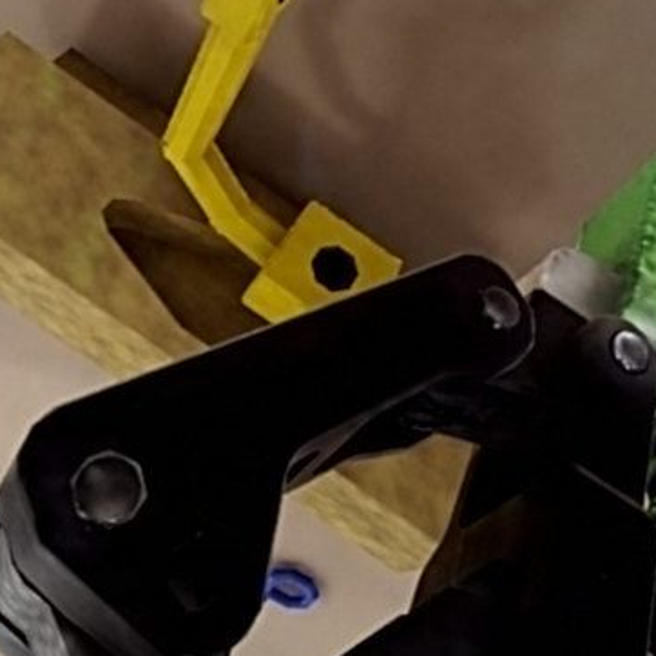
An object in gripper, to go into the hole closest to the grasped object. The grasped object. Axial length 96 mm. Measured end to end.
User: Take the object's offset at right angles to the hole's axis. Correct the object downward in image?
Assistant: Yes
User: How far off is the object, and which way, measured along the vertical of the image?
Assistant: 5 mm toward the top
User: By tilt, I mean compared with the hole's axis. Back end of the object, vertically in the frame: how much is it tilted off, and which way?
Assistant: 3°, up
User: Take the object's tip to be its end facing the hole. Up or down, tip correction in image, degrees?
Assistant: Up 3°
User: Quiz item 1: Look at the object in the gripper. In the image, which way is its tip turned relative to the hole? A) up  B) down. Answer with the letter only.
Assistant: B
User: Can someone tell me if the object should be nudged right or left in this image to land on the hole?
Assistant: It should be nudged left.
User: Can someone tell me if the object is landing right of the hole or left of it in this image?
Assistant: It's landing right of it.
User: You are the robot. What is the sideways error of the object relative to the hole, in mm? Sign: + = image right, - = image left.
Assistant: +11 mm
